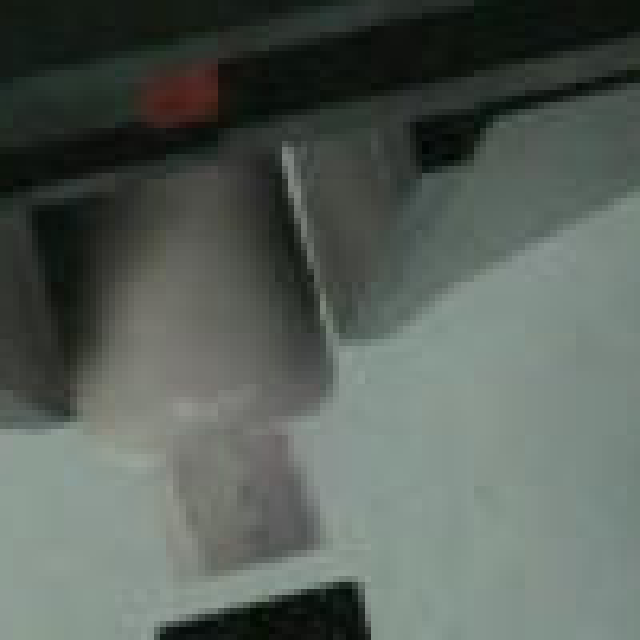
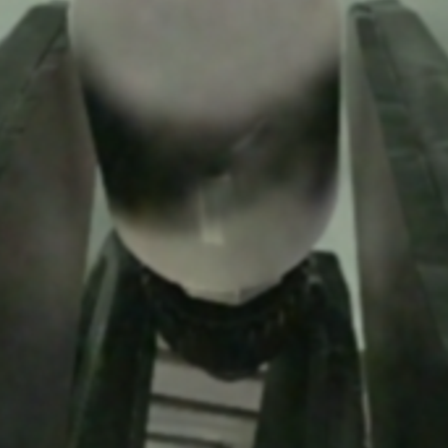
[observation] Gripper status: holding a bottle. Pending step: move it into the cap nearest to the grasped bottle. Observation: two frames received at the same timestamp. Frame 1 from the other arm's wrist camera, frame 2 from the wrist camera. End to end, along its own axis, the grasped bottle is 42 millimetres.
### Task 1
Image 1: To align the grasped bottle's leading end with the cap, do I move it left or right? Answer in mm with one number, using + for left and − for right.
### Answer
0
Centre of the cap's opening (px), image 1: (255, 603)
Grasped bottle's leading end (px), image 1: (253, 567)
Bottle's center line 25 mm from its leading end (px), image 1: (171, 249)
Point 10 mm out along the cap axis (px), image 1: (225, 474)
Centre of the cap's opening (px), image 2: (224, 253)
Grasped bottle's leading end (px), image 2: (228, 245)
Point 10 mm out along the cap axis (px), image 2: (221, 205)
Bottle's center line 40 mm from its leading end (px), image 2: (204, 7)
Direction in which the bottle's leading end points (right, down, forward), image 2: [0.03, 0.58, 0.81]
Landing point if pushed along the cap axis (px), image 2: (229, 257)
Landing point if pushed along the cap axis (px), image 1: (261, 601)
